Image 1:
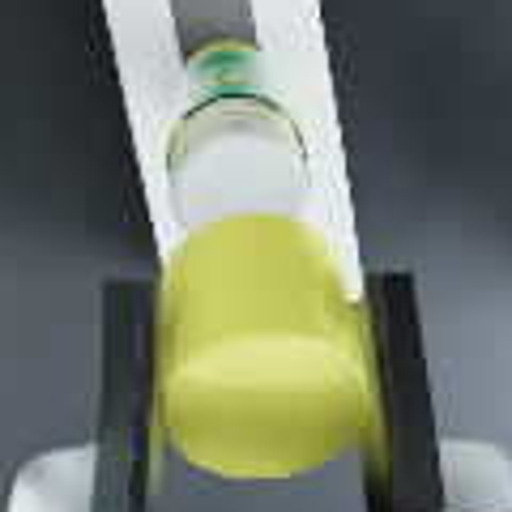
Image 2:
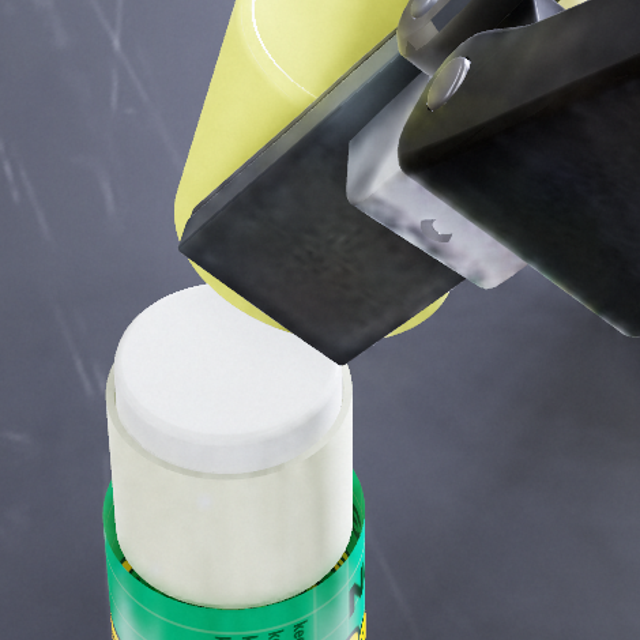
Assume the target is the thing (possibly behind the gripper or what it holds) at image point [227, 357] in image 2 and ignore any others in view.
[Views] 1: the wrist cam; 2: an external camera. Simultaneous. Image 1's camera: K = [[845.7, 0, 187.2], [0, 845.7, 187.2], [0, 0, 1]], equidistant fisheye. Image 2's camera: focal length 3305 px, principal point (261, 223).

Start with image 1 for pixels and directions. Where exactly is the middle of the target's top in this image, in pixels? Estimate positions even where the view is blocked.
(240, 198)

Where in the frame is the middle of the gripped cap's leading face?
(252, 288)

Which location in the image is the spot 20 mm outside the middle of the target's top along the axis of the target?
(244, 235)

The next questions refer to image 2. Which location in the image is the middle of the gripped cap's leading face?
(315, 235)

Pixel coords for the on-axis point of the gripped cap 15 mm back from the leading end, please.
(350, 132)

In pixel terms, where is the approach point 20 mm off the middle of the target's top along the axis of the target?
(221, 222)

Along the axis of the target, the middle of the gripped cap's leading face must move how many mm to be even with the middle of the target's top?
19 mm

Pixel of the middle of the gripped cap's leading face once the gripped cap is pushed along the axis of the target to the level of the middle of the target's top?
(317, 361)

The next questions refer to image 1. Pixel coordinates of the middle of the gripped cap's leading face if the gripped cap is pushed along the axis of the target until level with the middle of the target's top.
(247, 247)

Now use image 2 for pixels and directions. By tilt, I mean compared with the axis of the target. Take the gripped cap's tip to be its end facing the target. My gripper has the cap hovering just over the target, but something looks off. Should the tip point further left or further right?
Further right.

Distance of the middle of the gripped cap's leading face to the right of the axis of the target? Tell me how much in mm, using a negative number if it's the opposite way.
10

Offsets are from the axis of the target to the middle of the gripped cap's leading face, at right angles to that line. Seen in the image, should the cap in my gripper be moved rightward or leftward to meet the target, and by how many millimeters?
Leftward, 10 mm

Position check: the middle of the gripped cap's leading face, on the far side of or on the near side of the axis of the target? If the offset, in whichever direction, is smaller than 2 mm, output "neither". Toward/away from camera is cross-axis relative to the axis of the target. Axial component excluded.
neither

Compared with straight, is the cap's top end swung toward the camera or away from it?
The top end is swung toward the camera.
